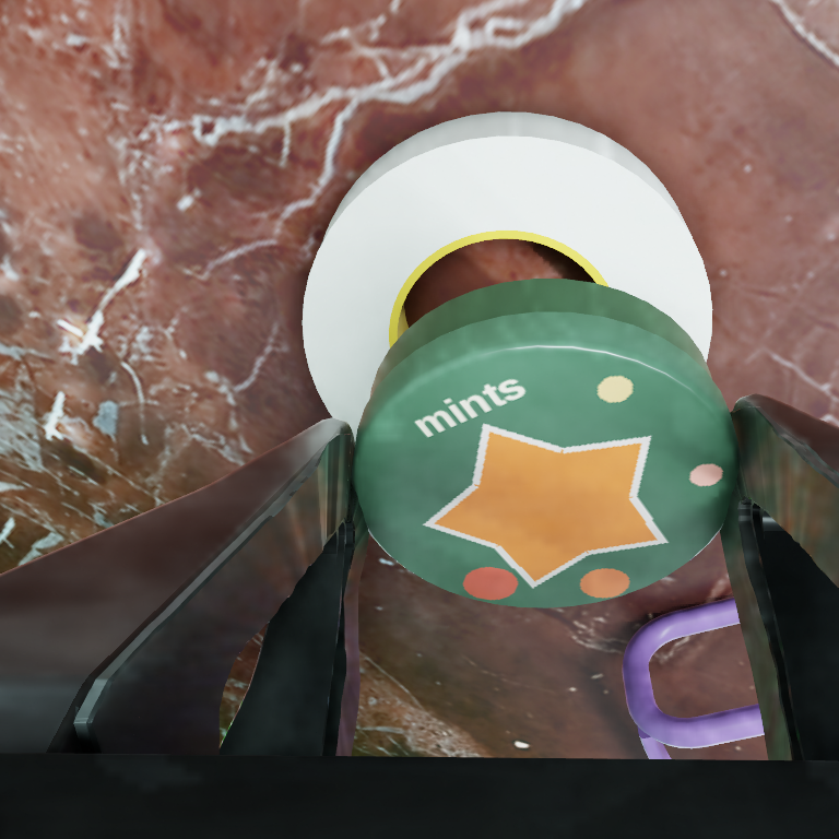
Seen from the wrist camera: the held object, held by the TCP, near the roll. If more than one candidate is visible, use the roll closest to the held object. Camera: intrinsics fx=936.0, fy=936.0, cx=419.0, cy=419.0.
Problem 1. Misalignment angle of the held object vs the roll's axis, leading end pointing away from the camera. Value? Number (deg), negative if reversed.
-11
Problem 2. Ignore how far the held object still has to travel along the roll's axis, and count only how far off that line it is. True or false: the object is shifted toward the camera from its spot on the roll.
True
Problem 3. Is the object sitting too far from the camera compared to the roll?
No
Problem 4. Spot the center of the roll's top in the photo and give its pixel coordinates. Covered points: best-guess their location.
(503, 340)
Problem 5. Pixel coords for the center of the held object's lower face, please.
(538, 415)
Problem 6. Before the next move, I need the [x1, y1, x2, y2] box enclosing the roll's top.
[303, 135, 710, 502]
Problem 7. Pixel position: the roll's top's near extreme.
(493, 135)
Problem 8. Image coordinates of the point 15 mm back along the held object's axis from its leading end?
(542, 497)
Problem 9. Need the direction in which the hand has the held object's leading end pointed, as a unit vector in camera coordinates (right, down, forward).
[0.06, -0.68, 0.73]
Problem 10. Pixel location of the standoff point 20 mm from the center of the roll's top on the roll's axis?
(504, 398)
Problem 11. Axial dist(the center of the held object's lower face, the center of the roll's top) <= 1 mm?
No
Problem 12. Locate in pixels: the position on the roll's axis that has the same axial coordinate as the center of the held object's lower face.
(505, 470)
